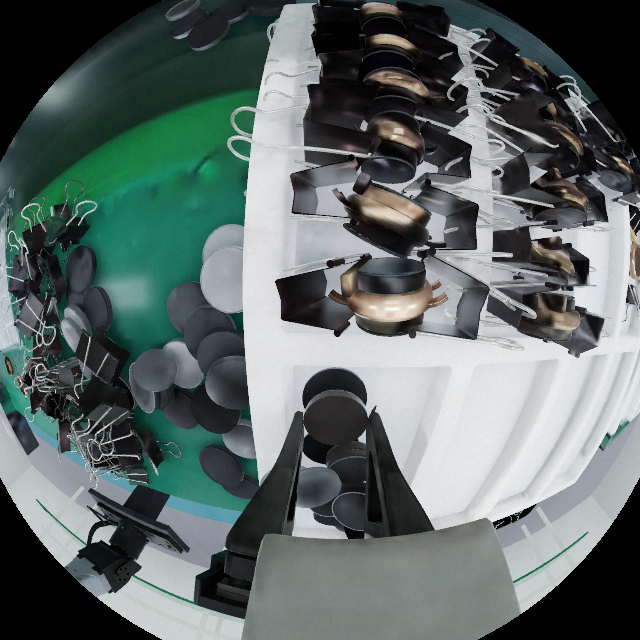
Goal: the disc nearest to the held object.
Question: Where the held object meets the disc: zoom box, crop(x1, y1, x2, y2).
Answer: crop(250, 340, 380, 470)
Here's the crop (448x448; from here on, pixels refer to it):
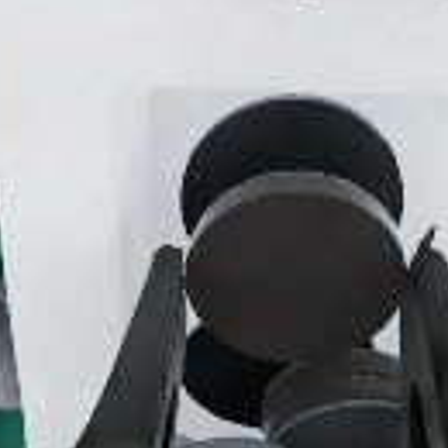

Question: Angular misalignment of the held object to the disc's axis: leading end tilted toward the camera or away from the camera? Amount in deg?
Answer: 0 degrees

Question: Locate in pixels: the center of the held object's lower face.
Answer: (295, 259)

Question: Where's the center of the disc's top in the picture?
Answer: (293, 206)

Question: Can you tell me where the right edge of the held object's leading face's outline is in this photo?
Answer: (400, 253)

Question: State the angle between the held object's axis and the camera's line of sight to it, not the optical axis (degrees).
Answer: 36 degrees

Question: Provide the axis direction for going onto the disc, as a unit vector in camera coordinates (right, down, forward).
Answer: [0.03, -0.25, 0.97]

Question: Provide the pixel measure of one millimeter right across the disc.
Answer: 5.7

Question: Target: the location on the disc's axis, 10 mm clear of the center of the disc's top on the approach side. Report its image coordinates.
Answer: (294, 238)

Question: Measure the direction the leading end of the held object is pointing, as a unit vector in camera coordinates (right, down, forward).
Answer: [0.05, -0.25, 0.97]

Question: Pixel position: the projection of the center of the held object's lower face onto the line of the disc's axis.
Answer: (295, 258)

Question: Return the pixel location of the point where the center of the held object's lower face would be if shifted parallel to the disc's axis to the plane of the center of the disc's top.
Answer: (293, 206)
